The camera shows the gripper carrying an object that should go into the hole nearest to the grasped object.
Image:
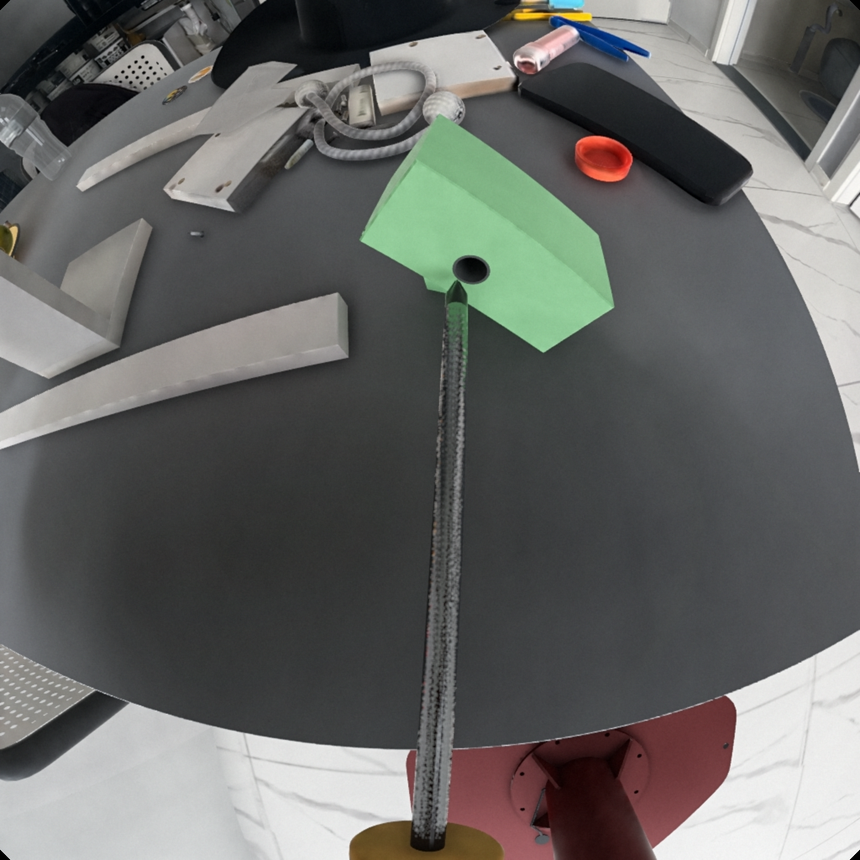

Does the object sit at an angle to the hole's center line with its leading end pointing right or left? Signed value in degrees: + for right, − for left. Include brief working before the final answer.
Leading end at (457,281)
50 mm back along its center line: (451,438)
If it were straight, that would be at (428,437)
The difference has a component of 22.3 px right
At about 4.83 px/mm, that's 22.3 / 4.83 = 4.6 mm
Its tail end leans asin(4.6 / 50) = 5° that way, so its leading end points left
Final answer: -5
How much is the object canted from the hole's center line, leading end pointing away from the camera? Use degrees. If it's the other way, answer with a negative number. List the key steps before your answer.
Leading end at (457,281)
50 mm back along its center line: (451,438)
If it were straight, that would be at (428,437)
The difference has a component of 1.8 px closer to the camera
At about 2.27 px/mm, that's 1.8 / 2.27 = 0.8 mm
Its tail end leans asin(0.8 / 50) = 1° that way, so its leading end points farther from the camera
Final answer: 1
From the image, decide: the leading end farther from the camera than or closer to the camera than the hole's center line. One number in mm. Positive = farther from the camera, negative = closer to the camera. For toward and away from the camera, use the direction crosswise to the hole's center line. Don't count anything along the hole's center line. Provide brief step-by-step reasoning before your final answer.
Leading end at (457,281), hole at (471,270)
Gap along the axis ≈ 2.7 mm
Pushed straight in, it lands at (458,275)
Its miss has a component of 7.5 px farther from the camera
Scale that way ≈ 2.71 px/mm
Offset = 7.5 / 2.71 = 2.8 mm
Final answer: 2.8
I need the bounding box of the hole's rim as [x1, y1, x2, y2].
[455, 257, 487, 282]
